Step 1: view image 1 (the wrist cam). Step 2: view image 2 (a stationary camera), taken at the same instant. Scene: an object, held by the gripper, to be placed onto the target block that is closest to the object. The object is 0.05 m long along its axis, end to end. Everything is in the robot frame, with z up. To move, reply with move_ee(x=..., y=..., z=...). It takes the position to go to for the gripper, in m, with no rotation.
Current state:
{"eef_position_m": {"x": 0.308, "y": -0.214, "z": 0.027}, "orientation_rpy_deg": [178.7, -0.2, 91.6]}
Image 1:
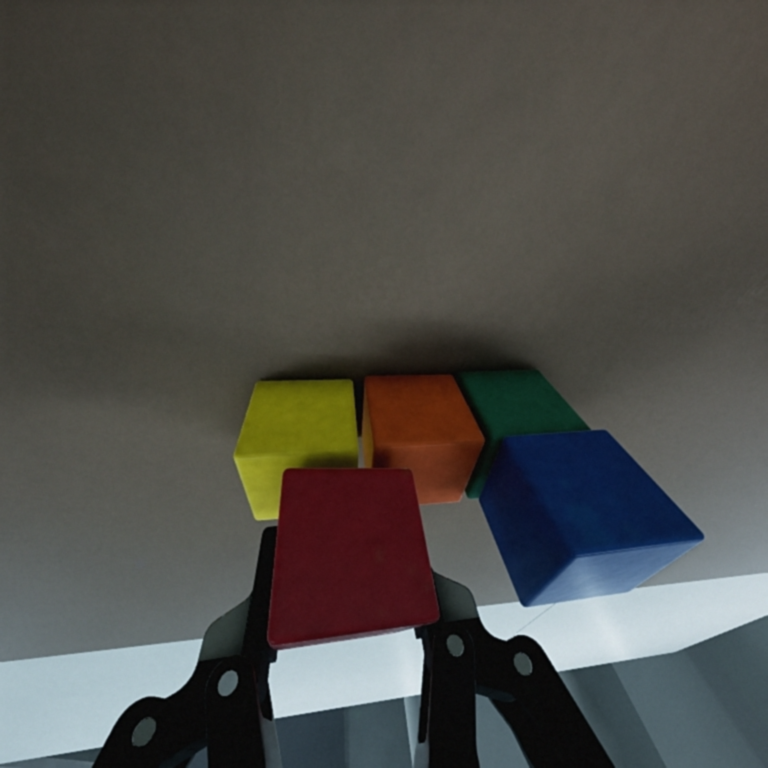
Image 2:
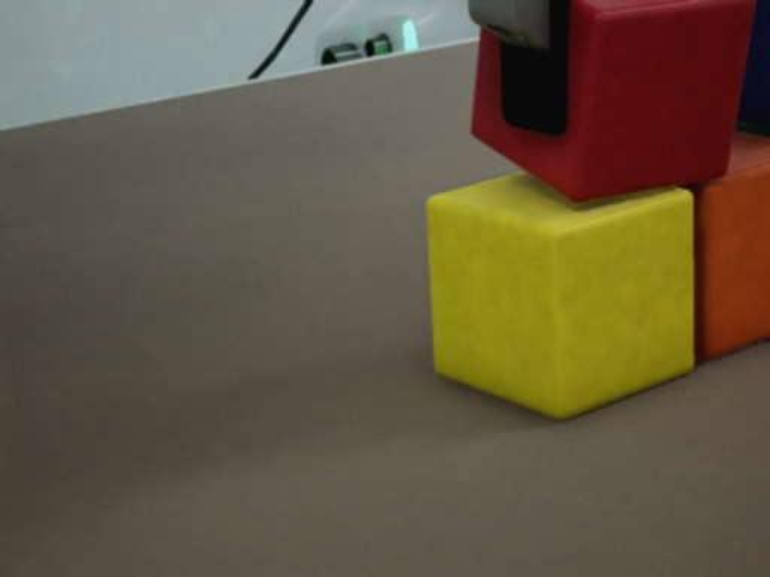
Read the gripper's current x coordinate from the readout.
0.308
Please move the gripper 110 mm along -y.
move_ee(x=0.308, y=-0.324, z=0.027)
